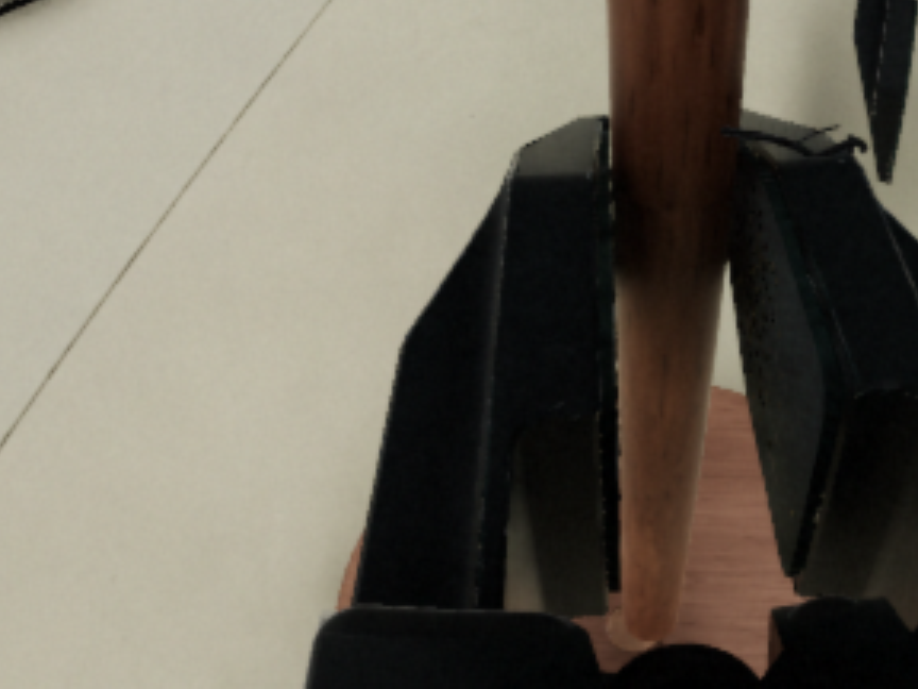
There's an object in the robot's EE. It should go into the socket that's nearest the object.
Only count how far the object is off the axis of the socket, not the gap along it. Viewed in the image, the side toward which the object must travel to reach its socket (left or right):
Left

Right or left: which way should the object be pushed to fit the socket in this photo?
It should be pushed to the left.

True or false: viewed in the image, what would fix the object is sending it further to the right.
False

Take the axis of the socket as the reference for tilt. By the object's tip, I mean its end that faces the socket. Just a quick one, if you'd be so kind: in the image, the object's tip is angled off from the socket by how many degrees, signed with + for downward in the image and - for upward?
+3°

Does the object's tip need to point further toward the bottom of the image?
No

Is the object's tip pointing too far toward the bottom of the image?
Yes

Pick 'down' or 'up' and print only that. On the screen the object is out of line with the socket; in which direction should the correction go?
up

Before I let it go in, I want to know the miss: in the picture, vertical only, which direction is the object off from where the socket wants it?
Down
